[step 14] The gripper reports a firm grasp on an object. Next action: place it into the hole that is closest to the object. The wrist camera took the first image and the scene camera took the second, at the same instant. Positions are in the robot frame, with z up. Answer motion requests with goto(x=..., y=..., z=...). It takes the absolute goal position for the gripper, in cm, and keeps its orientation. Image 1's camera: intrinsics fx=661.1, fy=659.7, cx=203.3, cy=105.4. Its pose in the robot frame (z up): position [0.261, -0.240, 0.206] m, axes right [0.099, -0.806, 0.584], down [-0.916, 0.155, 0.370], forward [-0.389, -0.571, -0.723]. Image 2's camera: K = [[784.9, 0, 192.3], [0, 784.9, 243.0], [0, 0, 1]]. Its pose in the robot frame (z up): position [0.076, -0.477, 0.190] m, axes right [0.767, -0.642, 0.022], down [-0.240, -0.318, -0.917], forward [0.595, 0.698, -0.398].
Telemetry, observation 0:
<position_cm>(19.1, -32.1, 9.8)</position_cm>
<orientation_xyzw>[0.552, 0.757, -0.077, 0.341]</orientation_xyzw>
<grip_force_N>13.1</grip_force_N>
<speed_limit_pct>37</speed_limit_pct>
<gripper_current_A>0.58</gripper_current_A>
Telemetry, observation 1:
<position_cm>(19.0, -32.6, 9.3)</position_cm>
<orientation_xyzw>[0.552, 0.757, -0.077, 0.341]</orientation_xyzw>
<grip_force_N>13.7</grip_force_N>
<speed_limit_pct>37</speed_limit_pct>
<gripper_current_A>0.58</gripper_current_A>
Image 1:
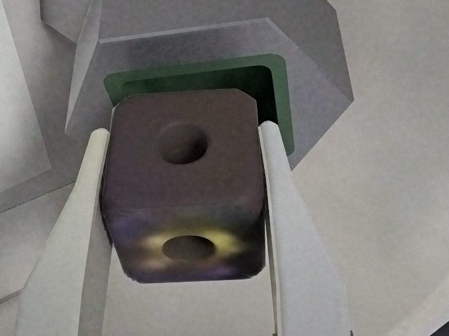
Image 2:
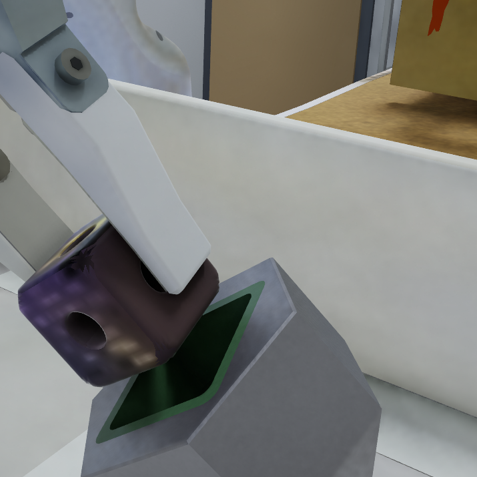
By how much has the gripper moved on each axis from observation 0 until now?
(-0.1, -0.5, -0.5)

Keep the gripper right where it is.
goto(x=19.0, y=-32.6, z=9.3)

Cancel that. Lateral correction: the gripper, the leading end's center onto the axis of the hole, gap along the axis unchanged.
goto(x=18.8, y=-33.1, z=9.4)
